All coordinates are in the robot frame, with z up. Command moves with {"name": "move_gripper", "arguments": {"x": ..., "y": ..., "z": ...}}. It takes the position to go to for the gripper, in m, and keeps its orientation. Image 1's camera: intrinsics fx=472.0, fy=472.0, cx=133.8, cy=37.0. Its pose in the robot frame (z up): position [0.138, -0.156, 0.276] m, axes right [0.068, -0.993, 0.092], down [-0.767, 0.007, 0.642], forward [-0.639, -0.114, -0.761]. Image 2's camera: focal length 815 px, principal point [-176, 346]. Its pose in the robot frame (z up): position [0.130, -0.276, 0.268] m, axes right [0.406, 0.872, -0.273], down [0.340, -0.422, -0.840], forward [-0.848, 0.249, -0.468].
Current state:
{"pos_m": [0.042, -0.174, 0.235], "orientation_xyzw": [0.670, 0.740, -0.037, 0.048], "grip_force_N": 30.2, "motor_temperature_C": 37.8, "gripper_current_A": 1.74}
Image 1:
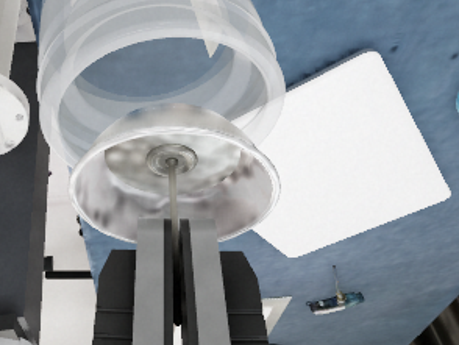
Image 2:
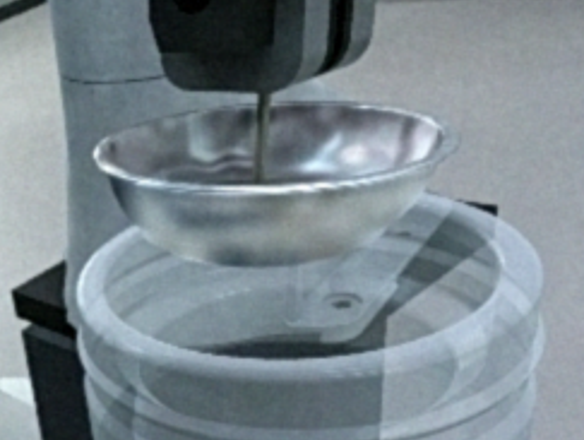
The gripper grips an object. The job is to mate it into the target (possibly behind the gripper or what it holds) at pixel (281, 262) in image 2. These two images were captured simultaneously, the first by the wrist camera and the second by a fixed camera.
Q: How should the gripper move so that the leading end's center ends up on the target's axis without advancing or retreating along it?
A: {"name": "move_gripper", "arguments": {"x": 0.045, "y": -0.173, "z": 0.235}}
